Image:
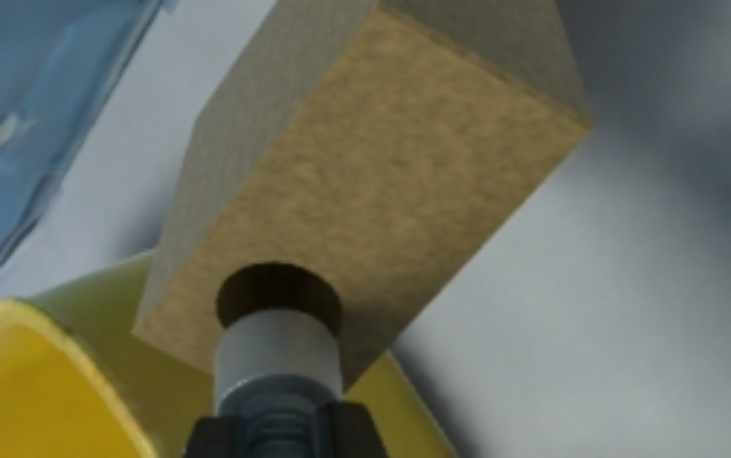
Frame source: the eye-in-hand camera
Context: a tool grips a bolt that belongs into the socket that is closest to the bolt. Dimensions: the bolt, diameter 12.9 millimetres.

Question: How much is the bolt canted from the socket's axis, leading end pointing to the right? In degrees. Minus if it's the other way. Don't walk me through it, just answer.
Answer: -8
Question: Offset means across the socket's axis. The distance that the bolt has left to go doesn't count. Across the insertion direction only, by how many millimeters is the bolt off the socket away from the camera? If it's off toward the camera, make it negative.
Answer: +3.0 mm
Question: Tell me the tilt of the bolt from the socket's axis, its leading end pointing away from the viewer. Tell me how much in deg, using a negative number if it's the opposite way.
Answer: 0
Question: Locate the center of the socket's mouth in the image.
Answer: x=279, y=311
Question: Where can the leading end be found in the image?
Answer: x=276, y=350
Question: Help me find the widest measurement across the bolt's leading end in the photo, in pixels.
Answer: 122
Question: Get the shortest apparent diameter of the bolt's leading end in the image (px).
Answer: 87
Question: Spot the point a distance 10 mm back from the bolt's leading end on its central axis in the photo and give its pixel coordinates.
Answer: x=280, y=439
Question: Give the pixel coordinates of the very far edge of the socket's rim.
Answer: x=273, y=357
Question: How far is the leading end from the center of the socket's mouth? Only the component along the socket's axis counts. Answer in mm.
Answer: 2.3 mm
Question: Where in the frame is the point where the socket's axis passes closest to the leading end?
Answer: x=277, y=329
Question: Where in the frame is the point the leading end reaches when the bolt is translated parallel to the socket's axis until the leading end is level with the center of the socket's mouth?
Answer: x=278, y=332
